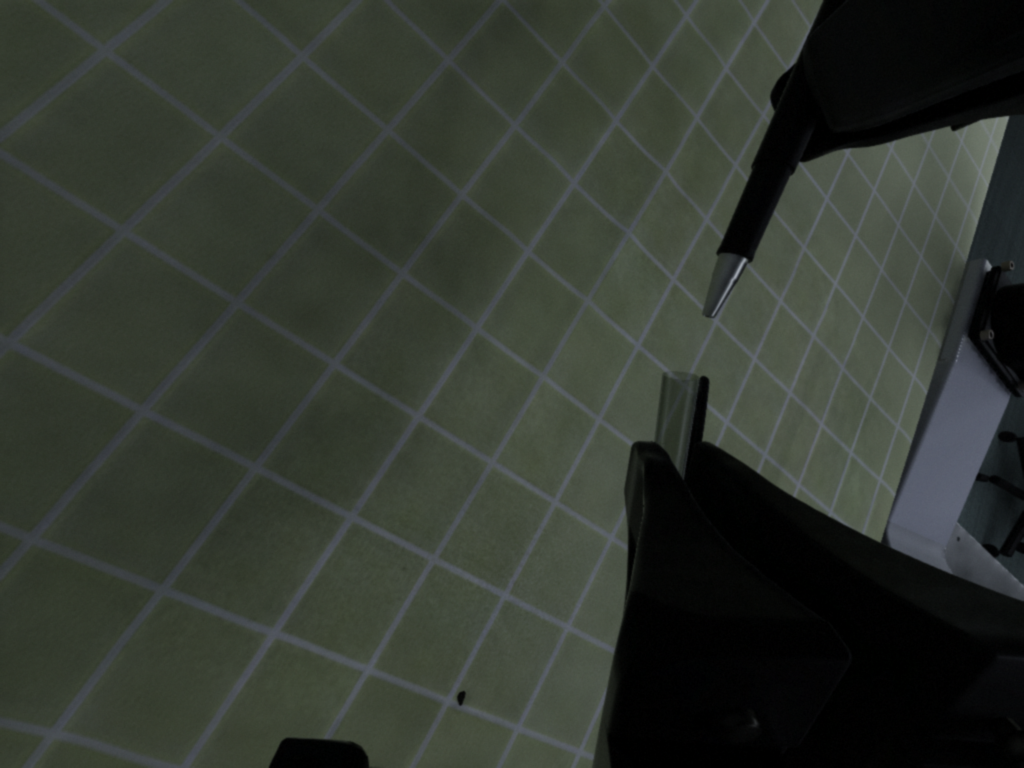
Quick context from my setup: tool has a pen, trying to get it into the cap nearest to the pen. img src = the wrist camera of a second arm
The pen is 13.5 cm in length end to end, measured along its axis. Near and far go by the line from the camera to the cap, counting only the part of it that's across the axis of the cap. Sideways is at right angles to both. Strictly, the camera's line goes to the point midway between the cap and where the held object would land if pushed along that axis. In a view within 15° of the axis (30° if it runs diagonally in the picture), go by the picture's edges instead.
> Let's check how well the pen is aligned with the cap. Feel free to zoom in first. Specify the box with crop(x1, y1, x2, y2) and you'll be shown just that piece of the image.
crop(590, 150, 850, 410)
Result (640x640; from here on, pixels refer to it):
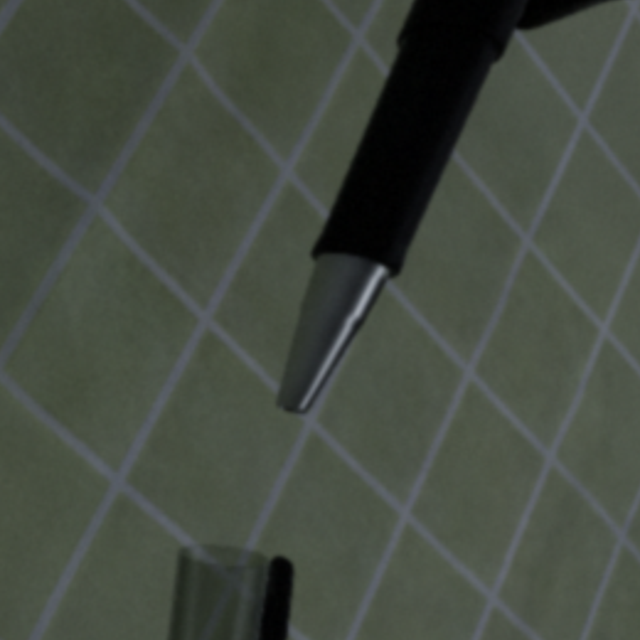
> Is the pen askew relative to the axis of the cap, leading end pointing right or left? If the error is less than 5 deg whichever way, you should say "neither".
left
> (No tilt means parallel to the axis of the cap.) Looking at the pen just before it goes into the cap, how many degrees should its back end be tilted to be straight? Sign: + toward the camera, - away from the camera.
+12°
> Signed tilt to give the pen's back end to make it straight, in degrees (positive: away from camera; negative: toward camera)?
-12°
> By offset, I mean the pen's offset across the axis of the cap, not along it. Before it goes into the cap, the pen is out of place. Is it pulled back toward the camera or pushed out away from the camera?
Pulled back
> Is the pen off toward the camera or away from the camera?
toward the camera
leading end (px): [289, 410]
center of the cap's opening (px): [223, 555]
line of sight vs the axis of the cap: 76 deg
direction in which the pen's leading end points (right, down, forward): [-0.32, 0.93, 0.19]
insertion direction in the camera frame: [-0.01, 0.96, 0.28]
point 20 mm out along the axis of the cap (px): [248, 378]
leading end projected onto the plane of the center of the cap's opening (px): [265, 567]
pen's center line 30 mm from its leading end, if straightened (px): [339, 95]
